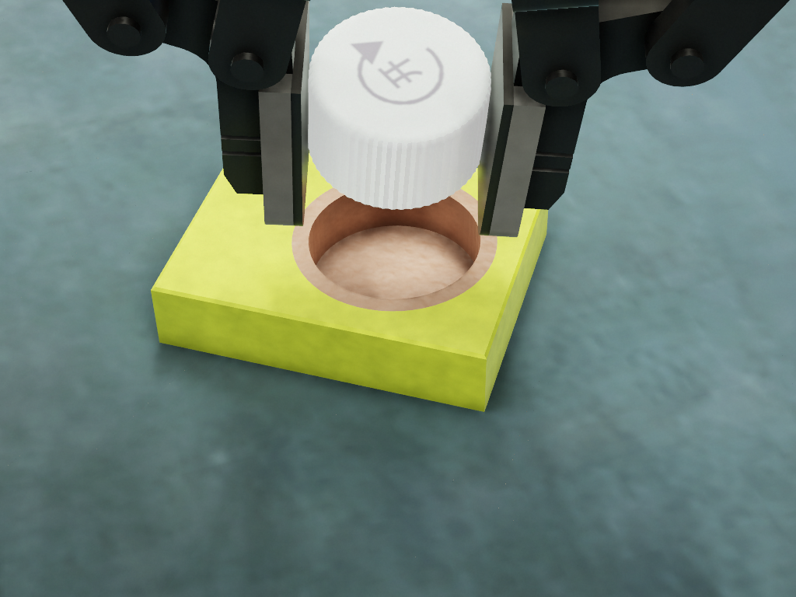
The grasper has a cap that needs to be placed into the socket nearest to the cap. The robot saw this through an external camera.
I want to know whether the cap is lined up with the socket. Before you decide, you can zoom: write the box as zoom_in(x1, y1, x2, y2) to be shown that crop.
zoom_in(210, 10, 580, 380)
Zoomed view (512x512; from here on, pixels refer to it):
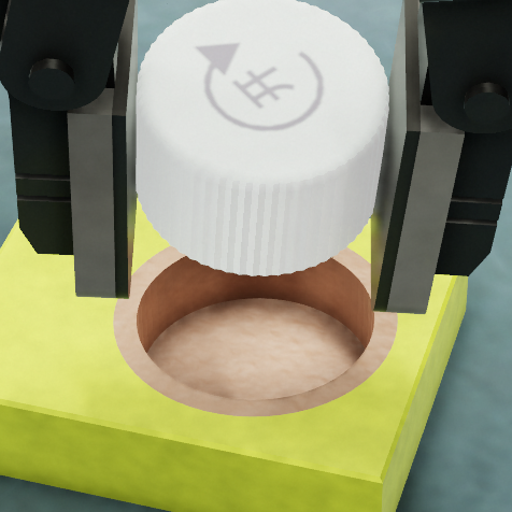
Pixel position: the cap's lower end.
x=256, y=178
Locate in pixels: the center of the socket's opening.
x=255, y=316
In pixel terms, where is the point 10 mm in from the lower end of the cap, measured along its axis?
x=260, y=129
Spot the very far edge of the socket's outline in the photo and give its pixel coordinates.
x=254, y=240
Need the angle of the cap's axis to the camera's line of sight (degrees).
39
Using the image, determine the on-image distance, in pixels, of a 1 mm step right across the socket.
7.3
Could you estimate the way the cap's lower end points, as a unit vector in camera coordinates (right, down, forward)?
[-0.05, 0.54, 0.84]
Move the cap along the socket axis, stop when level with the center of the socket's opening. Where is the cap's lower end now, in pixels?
x=259, y=316
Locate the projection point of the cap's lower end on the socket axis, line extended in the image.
x=252, y=179
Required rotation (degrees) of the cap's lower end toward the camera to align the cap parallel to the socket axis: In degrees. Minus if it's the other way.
13
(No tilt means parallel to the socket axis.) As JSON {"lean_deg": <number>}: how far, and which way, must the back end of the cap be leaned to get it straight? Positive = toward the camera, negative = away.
{"lean_deg": -13}
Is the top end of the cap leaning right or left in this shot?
Right.
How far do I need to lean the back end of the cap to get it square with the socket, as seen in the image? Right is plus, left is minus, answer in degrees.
-3°
